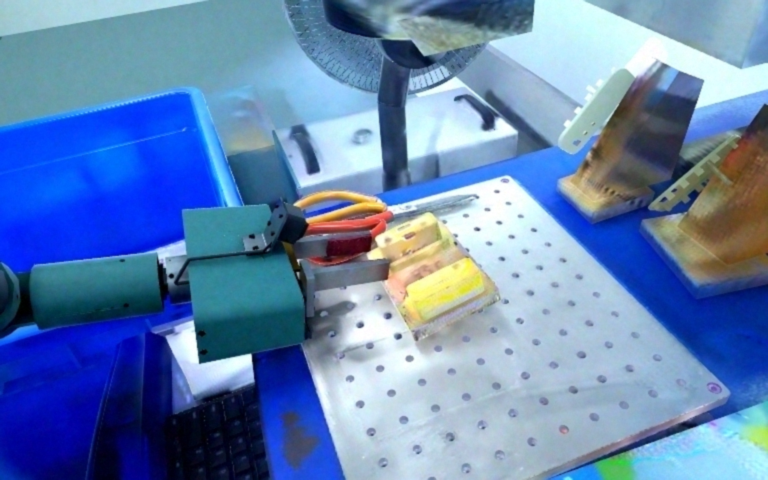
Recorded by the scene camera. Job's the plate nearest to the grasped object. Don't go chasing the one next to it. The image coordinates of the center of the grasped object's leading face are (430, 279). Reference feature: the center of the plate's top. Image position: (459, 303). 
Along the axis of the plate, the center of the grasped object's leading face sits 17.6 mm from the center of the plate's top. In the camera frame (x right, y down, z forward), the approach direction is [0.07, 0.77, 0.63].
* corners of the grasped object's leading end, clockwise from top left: (369, 262), (442, 228), (502, 300), (415, 343)
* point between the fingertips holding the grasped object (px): (377, 254)
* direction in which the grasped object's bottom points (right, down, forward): [0.28, 0.74, 0.61]
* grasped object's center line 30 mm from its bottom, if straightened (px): (429, 252)
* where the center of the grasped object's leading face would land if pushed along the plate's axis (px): (430, 294)
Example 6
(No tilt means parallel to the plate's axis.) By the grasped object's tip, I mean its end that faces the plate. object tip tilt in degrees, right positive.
12.5
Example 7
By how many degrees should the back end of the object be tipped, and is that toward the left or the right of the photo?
12.5°, toward the right.
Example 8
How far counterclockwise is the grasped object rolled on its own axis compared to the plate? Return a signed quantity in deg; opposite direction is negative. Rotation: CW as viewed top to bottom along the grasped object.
+0.4
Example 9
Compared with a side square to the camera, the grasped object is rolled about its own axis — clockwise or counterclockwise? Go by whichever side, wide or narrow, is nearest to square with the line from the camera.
counterclockwise
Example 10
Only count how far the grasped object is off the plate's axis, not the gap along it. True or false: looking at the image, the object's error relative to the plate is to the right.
False
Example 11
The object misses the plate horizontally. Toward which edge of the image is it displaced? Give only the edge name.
left
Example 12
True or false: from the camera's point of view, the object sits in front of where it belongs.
False
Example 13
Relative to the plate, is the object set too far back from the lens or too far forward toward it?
Too far back from the lens, 9.7 mm.
